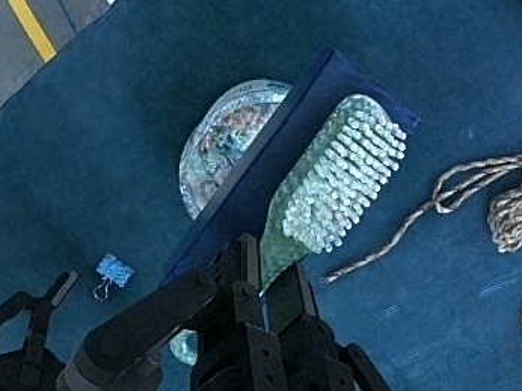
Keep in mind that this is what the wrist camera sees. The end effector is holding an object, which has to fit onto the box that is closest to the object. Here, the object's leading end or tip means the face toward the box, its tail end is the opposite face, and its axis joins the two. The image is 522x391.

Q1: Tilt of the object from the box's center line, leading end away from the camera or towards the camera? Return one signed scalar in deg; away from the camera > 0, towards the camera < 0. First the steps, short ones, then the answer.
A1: If it were straight, the object would be seen about 33° from end-on
It's seen about 30° from end-on
Its tail end leans 33 - 30 = 3° towards the camera, so its leading end points away from the camera
Answer: 3
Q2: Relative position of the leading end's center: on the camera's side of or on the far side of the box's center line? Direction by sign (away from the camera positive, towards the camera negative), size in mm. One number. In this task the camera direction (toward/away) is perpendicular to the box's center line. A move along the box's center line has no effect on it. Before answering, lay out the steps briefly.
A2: Leading end at (273, 252), box at (277, 218)
Gap along the axis ≈ 13.5 mm
Pushed straight on, it lands at (272, 237)
Its miss has a component of 18.8 px away from the camera
Scale that way ≈ 1.8 px/mm
Offset = 18.8 / 1.8 = 10.4 mm
Answer: 10.4
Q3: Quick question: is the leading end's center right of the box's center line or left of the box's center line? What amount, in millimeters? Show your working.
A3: Leading end at (273, 252), box at (277, 218)
Gap along the axis ≈ 13.5 mm
Pushed straight on, it lands at (272, 237)
Its miss has a component of 6.1 px left
Scale that way ≈ 2.08 px/mm
Offset = 6.1 / 2.08 = 2.9 mm
Answer: 2.9 mm left
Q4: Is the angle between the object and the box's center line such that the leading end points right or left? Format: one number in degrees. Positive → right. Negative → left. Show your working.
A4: Leading end at (273, 252)
10 mm back along its center line: (275, 263)
If it were straight, that would be at (273, 264)
The difference has a component of 1.7 px right
At about 2.3 px/mm, that's 1.7 / 2.3 = 0.7 mm
Its tail end leans asin(0.7 / 10) = 4° that way, so its leading end points left
Answer: -4
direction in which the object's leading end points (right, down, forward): [-0.10, -0.25, 0.96]
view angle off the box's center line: 28°
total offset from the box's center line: 10.8 mm
